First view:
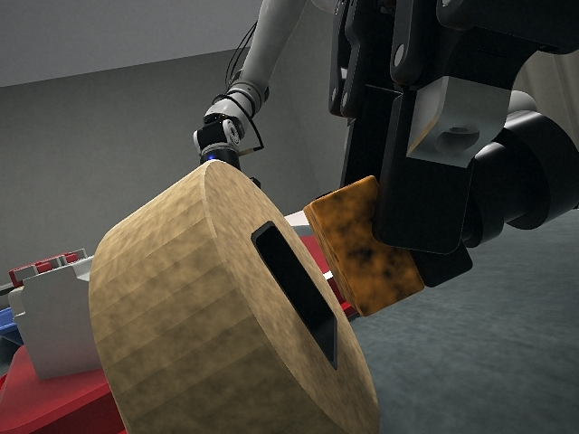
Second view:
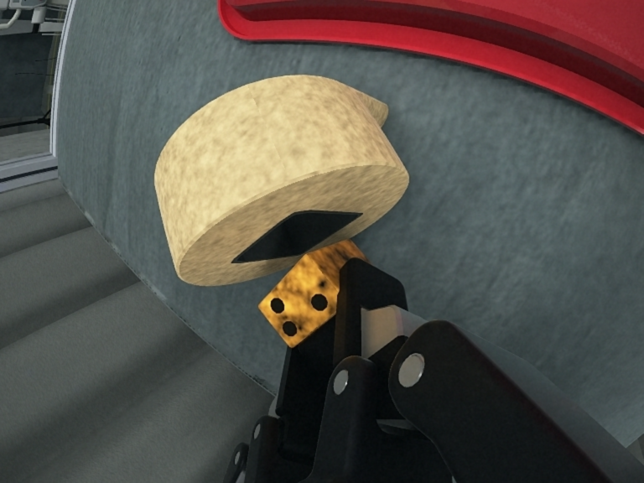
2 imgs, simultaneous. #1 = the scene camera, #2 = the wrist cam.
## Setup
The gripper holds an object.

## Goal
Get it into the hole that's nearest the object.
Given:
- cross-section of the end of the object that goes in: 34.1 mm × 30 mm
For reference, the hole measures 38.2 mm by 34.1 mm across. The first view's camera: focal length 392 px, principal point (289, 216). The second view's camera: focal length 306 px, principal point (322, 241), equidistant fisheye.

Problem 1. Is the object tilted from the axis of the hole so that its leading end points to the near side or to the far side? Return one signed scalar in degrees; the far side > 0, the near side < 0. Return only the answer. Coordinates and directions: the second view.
1
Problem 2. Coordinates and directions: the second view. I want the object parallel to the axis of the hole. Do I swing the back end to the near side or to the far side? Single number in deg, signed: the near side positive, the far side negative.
-1
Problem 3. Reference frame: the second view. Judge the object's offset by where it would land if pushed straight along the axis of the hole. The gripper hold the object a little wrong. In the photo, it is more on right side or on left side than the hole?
Left side
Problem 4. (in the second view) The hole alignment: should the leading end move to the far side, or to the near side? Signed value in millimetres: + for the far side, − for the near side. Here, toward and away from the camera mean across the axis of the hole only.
1
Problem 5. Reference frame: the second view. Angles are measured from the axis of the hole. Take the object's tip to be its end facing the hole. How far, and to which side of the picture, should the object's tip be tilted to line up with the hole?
16° to the right
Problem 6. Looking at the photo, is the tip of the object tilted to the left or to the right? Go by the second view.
To the left.
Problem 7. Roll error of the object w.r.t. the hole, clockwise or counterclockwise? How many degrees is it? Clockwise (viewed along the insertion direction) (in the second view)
Clockwise, 3°
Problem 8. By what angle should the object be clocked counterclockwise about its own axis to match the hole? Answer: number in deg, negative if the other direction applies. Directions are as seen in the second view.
3
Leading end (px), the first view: (329, 257)
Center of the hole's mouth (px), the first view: (299, 284)
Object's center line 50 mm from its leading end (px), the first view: (479, 187)
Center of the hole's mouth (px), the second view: (298, 237)
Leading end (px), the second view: (305, 270)
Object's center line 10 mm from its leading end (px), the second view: (323, 291)
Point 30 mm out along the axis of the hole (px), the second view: (332, 314)
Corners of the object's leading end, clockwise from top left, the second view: (305, 252), (349, 237), (305, 281), (255, 306)
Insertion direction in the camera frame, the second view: [-0.40, -0.88, 0.23]
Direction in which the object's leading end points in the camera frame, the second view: [-0.64, -0.74, 0.21]
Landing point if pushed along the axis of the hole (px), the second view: (292, 239)
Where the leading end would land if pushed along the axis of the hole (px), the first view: (294, 278)
